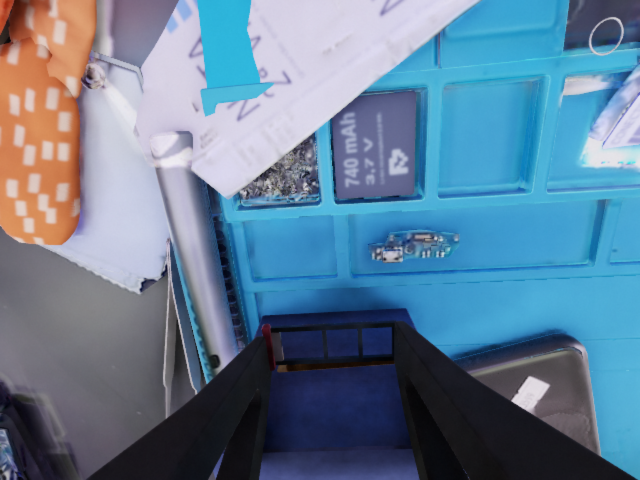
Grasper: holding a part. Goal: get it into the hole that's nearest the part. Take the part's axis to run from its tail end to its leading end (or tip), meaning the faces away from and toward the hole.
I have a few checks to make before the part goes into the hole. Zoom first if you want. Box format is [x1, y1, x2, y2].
[190, 210, 450, 470]
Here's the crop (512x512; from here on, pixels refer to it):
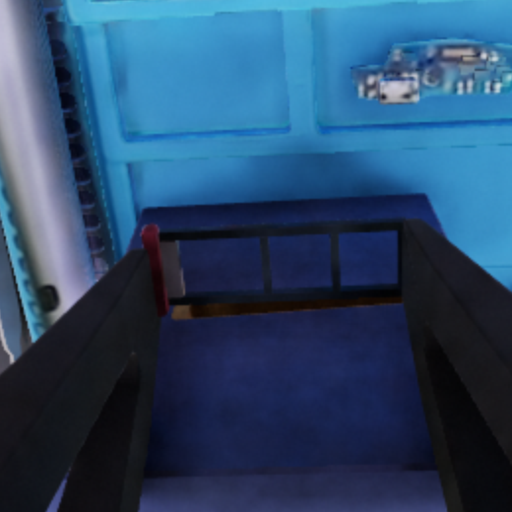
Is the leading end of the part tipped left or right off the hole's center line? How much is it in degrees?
0°
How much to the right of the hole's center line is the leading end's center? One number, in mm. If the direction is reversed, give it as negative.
-3.3
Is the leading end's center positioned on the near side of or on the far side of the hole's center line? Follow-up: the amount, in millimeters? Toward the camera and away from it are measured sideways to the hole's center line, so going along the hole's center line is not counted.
12.1 mm to the near side
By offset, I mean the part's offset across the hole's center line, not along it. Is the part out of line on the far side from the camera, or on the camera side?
On the camera side, 12.1 mm.
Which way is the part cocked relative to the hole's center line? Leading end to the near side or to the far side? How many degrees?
0°
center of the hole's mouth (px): (298, 306)
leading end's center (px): (279, 308)
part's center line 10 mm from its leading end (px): (275, 256)
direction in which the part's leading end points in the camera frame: [0.07, 0.95, 0.31]
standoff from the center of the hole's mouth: 10.7 mm
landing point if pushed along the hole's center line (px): (283, 359)
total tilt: 0°
